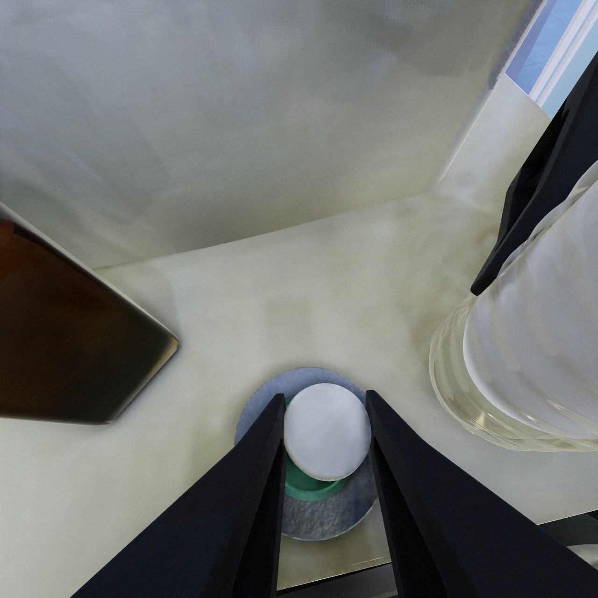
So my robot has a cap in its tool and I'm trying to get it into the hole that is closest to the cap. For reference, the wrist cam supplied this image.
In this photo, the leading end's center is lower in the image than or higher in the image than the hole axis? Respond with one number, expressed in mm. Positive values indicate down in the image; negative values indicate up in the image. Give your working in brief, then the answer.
Leading end at (326, 433), hole at (308, 443)
Gap along the axis ≈ 3.4 mm
Pushed straight in, it lands at (326, 433)
Its miss has a component of 9.5 px up in the image
Scale that way ≈ 2.87 px/mm
Offset = 9.5 / 2.87 = 3.3 mm
Answer: -3.3
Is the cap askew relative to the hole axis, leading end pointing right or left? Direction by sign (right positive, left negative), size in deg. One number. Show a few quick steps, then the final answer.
Leading end at (326, 433)
10 mm back along its center line: (326, 429)
If it were straight, that would be at (326, 432)
The difference has a component of 0.2 px left
At about 2.89 px/mm, that's 0.2 / 2.89 = 0.1 mm
Its back end leans asin(0.1 / 10) = 1° that way, so its leading end points right
Answer: 1
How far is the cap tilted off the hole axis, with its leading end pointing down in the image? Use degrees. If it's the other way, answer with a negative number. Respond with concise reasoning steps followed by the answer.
Leading end at (326, 433)
10 mm back along its center line: (326, 429)
If it were straight, that would be at (326, 432)
The difference has a component of 3.3 px up in the image
At about 3.16 px/mm, that's 3.3 / 3.16 = 1.0 mm
Its back end leans asin(1.0 / 10) = 6° that way, so its leading end points down in the image
Answer: 6
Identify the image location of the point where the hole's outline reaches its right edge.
(351, 443)
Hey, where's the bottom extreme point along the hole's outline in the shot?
(309, 494)
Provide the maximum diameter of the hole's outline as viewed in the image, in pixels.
96 px
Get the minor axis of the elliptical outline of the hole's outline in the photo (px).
85 px
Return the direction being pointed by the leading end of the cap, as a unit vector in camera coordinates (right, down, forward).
[0.09, 0.54, 0.84]
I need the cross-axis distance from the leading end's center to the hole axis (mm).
7.8 mm
